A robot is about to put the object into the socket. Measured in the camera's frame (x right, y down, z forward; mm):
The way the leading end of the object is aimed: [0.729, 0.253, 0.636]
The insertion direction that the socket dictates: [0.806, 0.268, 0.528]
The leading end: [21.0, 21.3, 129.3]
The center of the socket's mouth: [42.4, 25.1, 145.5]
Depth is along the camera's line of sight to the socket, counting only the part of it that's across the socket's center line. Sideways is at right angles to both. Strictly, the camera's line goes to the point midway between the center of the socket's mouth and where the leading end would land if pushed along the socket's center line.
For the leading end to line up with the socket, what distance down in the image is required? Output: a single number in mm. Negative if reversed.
-3
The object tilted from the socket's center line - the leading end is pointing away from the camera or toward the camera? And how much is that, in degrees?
Away, 8°
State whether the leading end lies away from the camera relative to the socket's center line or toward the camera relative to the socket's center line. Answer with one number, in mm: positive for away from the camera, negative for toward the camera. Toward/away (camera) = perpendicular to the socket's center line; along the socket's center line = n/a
-2
